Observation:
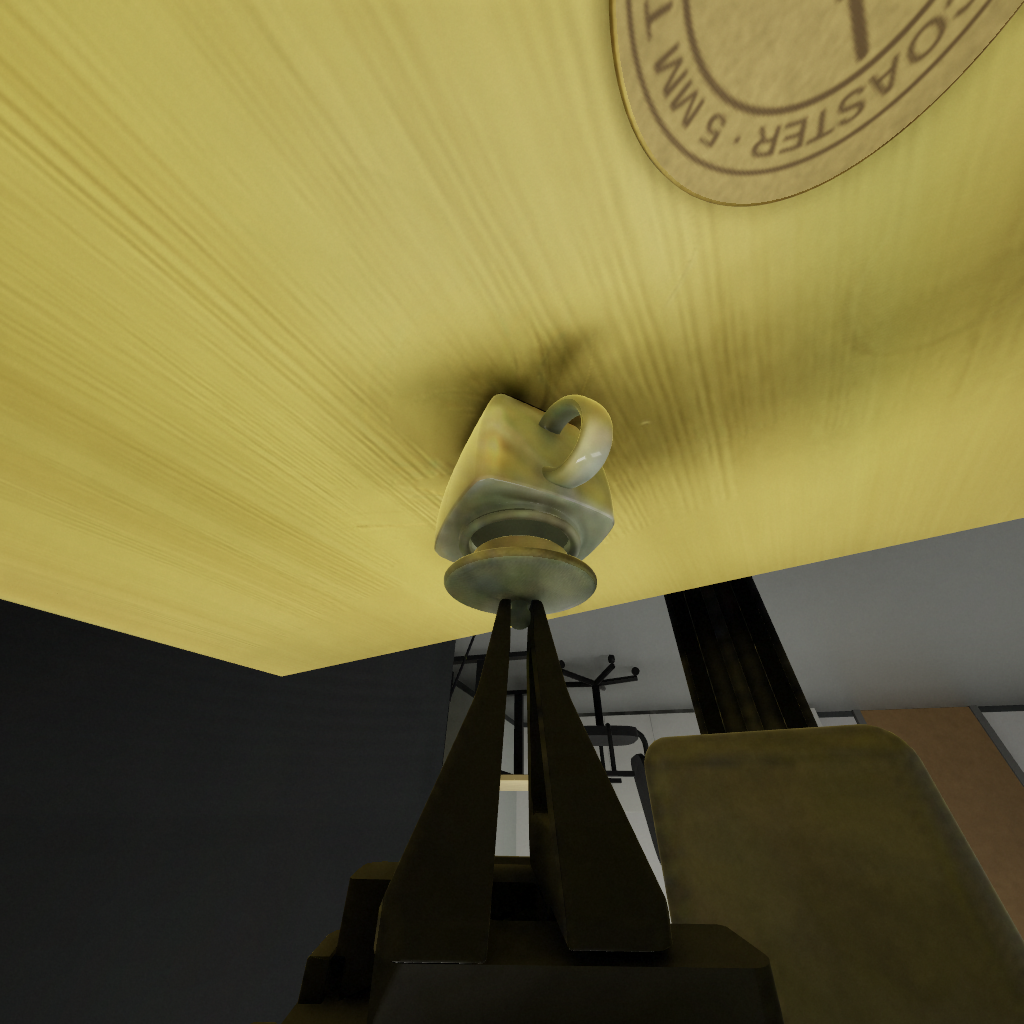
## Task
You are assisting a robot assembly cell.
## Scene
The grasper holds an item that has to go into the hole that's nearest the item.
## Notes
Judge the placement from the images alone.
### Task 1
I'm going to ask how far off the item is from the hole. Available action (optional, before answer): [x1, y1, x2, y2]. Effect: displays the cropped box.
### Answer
[360, 410, 580, 630]
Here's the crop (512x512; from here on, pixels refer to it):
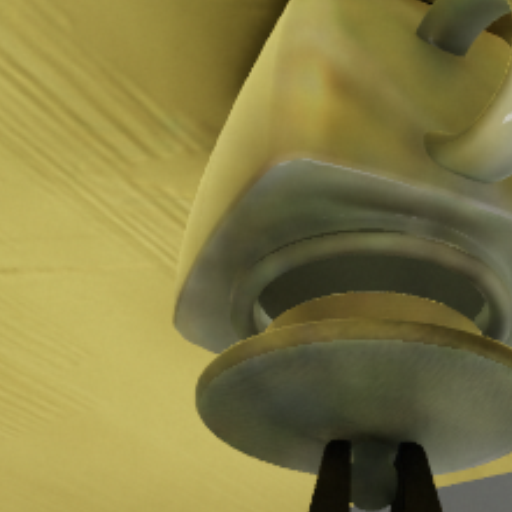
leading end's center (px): x=372, y=347
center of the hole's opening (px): x=370, y=329
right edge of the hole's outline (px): x=491, y=330
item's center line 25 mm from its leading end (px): x=371, y=497
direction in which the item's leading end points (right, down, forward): [0.02, -0.82, 0.57]
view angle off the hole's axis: 57 degrees
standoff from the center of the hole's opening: 5 mm
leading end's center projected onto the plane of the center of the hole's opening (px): x=372, y=324
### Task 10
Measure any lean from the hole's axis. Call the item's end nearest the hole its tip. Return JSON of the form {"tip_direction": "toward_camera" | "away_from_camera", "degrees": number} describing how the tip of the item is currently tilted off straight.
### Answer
{"tip_direction": "toward_camera", "degrees": 4}
